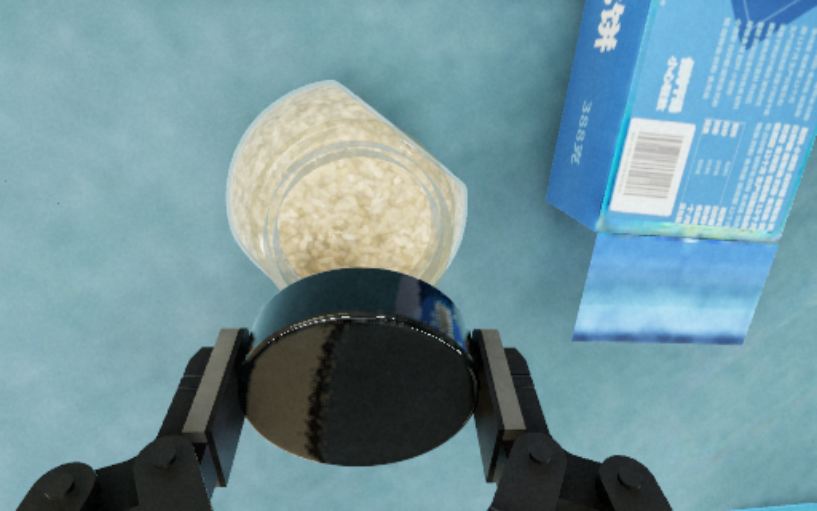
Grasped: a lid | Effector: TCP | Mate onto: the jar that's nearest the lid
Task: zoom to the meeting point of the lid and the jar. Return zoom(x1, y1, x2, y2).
zoom(160, 50, 620, 510)
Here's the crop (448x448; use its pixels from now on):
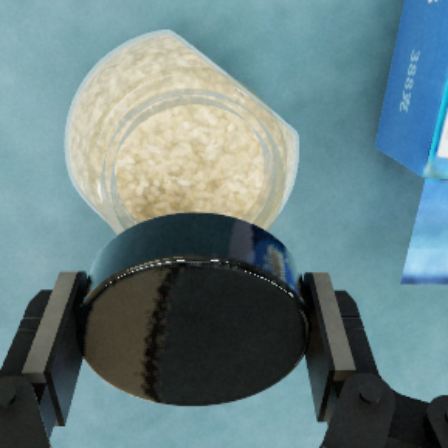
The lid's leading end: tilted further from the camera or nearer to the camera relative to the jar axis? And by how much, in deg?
nearer, 16 degrees
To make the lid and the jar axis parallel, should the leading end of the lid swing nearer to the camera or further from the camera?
further
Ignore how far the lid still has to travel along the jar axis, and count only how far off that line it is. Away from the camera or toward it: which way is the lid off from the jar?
away
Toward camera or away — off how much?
27.5 mm away from the camera.
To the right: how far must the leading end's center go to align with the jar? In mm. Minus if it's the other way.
+6.3
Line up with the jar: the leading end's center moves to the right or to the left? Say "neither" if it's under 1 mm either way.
right
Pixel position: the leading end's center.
[197, 294]
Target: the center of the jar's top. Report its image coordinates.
[195, 188]
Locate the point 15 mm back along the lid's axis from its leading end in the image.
[195, 333]
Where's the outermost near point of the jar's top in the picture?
[177, 95]
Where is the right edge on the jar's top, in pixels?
[285, 170]
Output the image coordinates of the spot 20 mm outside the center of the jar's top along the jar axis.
[201, 209]
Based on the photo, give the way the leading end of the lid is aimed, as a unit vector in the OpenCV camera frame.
[-0.04, -0.60, 0.80]
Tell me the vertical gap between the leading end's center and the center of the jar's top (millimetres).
20.0 mm
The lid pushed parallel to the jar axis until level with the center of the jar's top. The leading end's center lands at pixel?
[192, 265]
